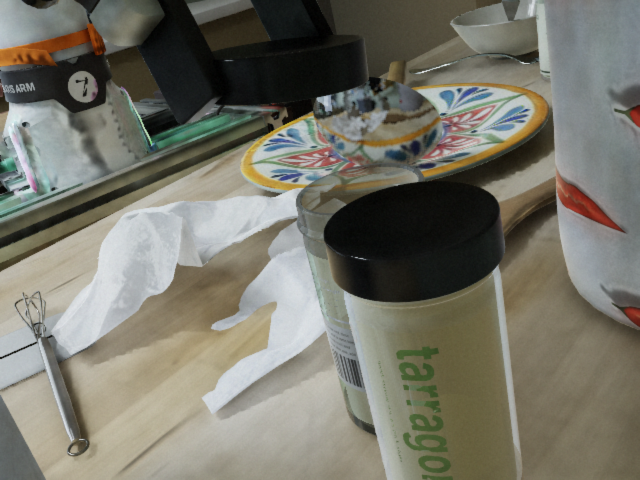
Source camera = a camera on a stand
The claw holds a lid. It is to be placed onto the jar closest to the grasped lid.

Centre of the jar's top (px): (358, 186)
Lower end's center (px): (286, 88)
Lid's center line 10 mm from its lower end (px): (281, 55)
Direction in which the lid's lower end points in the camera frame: [0.11, 0.92, 0.37]
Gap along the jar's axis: 0.042 m
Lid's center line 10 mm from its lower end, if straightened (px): (278, 56)
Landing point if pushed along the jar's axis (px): (315, 209)

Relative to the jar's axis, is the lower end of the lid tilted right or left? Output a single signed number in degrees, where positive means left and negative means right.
6

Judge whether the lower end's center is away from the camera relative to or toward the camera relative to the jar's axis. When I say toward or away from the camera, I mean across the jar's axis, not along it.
Toward

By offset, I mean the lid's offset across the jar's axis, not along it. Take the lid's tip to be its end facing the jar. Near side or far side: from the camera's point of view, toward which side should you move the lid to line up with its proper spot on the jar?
Far side

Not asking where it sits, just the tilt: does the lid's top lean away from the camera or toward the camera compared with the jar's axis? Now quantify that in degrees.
Away, 3 degrees

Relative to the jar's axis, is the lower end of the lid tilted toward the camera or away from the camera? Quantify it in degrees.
Toward, 3 degrees
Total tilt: 7 degrees
